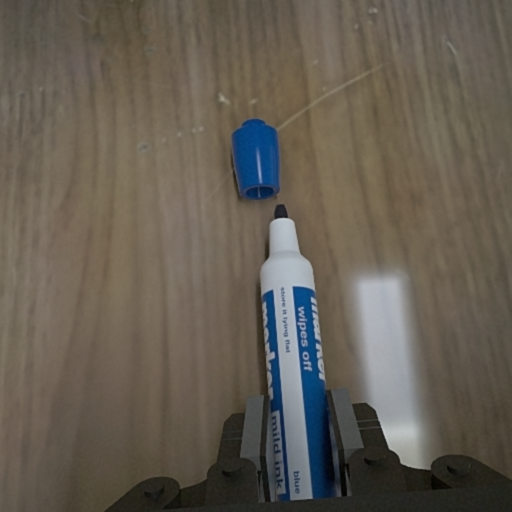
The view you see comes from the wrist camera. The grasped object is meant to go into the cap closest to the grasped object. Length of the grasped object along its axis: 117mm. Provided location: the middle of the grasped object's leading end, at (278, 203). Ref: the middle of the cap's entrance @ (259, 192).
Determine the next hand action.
Swing the grasped object's back end 7.9° farther from the camera, pivoting on its leading end. Move the grasped object 6.4 mm left and 5.3 mm farther from the camera. Then guide it straight in.

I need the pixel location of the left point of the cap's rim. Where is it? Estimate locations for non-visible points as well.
(245, 193)

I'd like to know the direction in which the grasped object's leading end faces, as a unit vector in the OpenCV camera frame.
[-0.06, -0.91, 0.41]

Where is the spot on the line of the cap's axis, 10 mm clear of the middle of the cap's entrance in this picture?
(262, 217)

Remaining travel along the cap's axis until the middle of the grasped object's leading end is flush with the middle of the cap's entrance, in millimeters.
7.0 mm

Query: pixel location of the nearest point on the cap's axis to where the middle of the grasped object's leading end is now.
(261, 209)

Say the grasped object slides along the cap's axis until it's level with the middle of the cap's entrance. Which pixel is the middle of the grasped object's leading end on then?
(276, 185)
